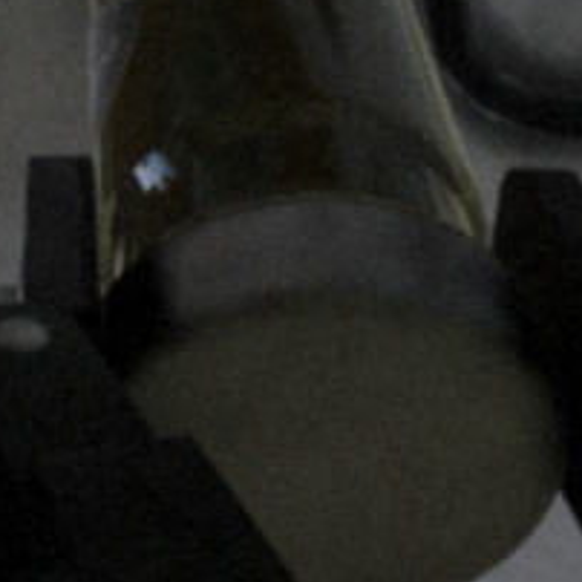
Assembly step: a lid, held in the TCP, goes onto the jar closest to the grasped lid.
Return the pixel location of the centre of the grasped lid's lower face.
[305, 372]
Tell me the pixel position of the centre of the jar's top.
[302, 330]
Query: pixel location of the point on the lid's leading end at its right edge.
[539, 340]
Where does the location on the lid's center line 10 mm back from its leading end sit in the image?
[317, 444]
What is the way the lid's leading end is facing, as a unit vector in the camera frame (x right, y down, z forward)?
[0.06, -0.56, 0.83]
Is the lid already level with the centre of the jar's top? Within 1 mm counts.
No
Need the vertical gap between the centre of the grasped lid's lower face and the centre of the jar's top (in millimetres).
11 mm
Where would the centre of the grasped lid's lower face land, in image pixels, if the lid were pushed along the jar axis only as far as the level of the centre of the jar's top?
[293, 299]
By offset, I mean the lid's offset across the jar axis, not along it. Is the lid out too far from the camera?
No
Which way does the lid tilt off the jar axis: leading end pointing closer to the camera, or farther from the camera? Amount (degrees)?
Farther, 1 deg
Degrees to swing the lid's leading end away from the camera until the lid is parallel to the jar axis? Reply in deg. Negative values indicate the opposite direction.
-1
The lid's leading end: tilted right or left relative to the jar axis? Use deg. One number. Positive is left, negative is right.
0
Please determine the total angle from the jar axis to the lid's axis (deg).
1 deg
